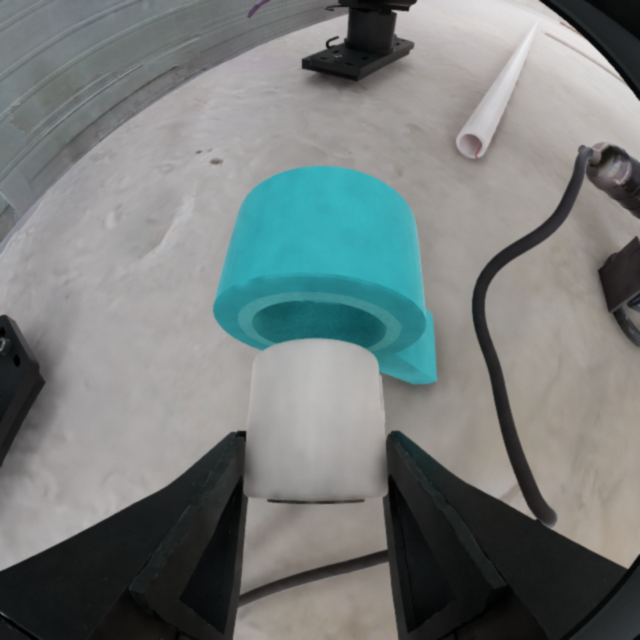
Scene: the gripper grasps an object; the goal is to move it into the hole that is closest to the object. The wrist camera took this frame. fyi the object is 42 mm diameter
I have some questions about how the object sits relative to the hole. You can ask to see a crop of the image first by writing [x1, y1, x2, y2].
[150, 270, 460, 580]
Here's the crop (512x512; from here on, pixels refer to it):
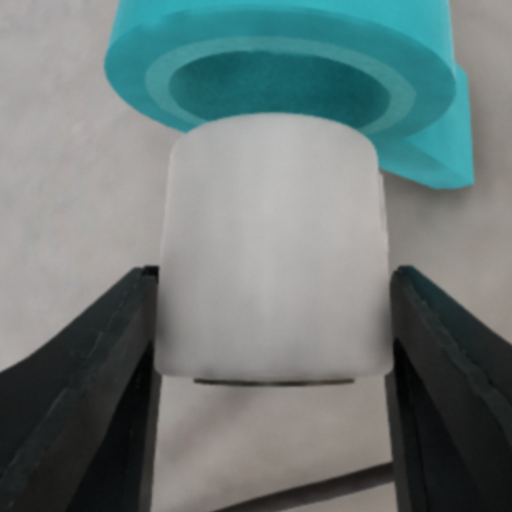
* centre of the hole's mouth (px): (278, 101)
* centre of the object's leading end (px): (273, 159)
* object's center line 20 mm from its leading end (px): (273, 256)
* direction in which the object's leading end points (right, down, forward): [0.00, -0.85, 0.53]
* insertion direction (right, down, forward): [0.07, -0.91, 0.40]
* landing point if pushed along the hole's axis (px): (277, 106)
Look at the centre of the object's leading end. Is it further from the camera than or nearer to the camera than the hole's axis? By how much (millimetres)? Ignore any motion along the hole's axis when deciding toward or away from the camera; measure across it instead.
2.5 mm further
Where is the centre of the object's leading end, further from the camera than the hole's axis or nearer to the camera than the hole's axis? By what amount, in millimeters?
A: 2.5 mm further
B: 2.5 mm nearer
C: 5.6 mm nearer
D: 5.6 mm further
A
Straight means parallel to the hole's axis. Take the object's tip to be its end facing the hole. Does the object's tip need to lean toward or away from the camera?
It needs to lean toward the camera.
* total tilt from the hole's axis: 9°
